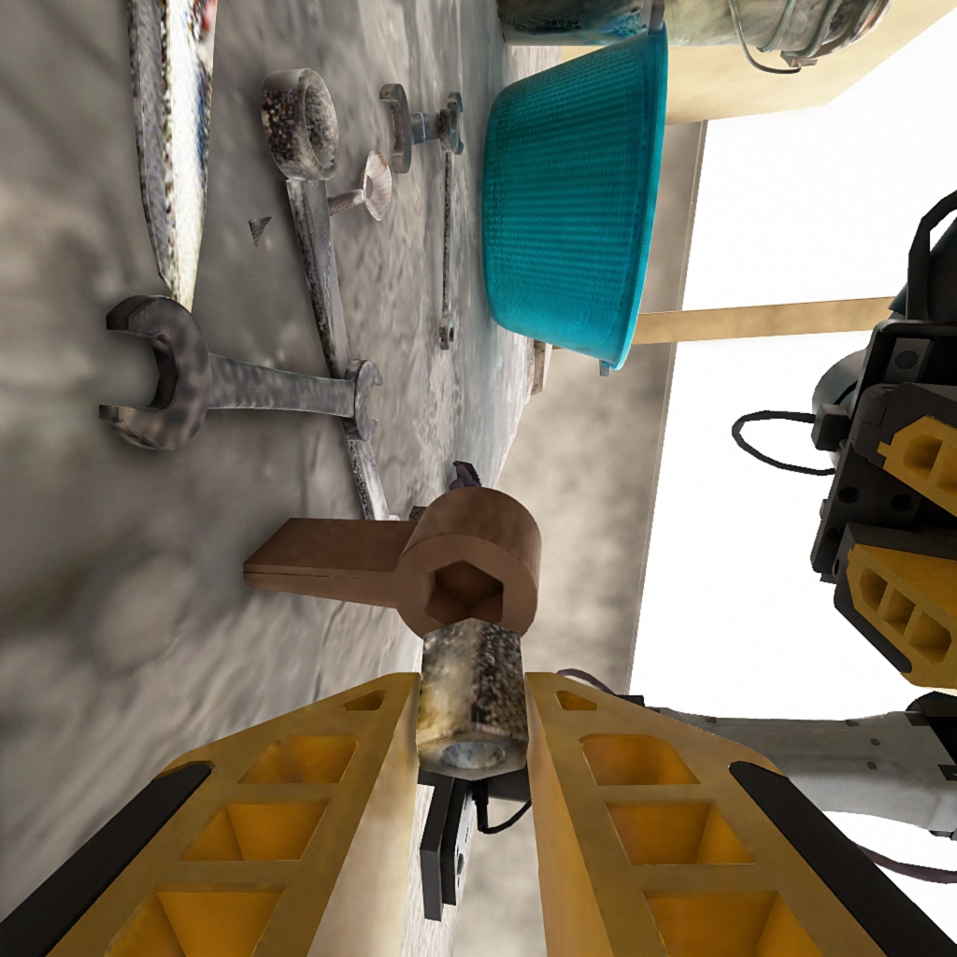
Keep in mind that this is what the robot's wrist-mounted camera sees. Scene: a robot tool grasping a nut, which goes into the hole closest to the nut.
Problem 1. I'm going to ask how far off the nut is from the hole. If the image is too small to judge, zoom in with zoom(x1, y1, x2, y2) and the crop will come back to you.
zoom(270, 450, 680, 860)
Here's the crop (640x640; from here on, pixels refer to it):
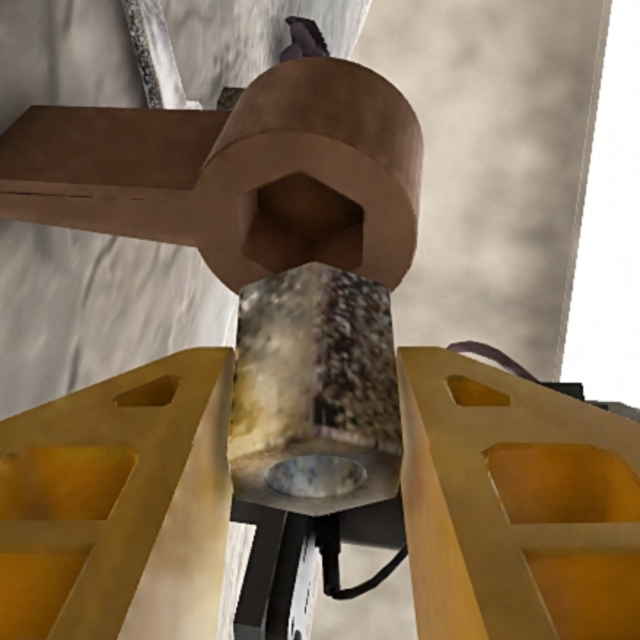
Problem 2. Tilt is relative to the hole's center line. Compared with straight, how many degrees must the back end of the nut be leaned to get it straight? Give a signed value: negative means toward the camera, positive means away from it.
-13°
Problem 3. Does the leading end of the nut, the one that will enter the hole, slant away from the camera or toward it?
toward
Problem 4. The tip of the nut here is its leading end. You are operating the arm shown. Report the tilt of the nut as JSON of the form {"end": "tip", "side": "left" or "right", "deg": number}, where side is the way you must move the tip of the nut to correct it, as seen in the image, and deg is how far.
{"end": "tip", "side": "right", "deg": 12}
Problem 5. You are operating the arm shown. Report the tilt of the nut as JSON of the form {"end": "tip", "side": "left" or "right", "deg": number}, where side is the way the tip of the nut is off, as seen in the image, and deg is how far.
{"end": "tip", "side": "left", "deg": 12}
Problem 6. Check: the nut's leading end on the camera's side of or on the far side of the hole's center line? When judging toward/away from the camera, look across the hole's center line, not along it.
Camera's side
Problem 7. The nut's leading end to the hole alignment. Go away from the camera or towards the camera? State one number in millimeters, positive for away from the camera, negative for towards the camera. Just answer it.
5.2
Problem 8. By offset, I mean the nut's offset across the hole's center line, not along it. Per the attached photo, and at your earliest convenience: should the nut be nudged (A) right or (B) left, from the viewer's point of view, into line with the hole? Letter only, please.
B
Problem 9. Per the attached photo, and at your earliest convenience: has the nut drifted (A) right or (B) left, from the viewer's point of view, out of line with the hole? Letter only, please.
A
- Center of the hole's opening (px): [300, 231]
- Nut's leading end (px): [315, 311]
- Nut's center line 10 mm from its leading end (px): [315, 393]
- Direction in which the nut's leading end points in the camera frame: [-0.01, -0.63, 0.77]
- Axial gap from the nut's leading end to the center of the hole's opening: 20.2 mm
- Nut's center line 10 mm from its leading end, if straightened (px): [299, 376]
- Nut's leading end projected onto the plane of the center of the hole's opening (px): [338, 210]
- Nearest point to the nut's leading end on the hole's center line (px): [270, 333]
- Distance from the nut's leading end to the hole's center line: 6.9 mm
